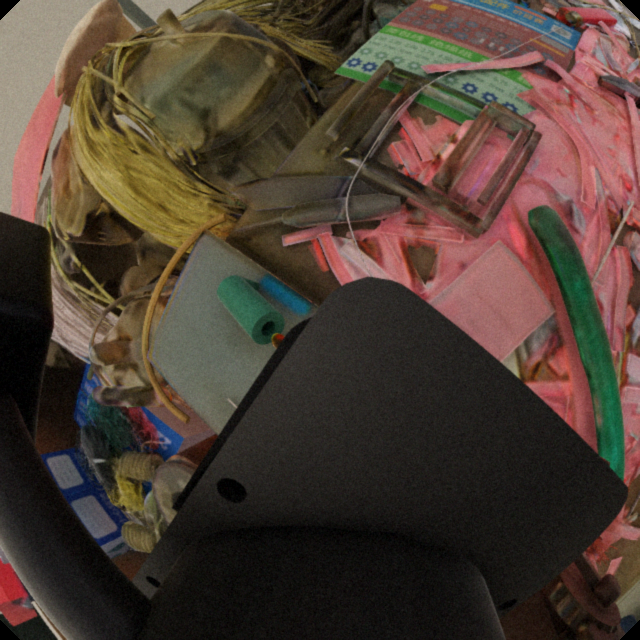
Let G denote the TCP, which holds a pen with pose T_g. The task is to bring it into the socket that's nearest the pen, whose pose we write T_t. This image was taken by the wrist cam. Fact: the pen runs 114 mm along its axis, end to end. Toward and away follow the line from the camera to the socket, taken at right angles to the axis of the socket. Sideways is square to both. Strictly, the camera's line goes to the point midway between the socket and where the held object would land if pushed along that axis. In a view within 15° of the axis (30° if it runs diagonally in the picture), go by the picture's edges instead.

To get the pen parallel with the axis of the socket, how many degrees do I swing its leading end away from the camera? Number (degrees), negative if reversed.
1
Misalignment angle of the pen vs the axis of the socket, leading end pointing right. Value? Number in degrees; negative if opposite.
1
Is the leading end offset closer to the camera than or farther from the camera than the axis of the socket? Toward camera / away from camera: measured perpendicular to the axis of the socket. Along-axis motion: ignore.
Farther
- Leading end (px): (275, 337)
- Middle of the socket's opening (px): (268, 328)
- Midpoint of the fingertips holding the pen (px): (345, 411)
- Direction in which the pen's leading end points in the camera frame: [-0.61, -0.51, 0.60]
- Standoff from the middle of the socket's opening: 4.1 mm
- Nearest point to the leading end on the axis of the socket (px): (272, 332)
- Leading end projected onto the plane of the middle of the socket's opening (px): (271, 333)
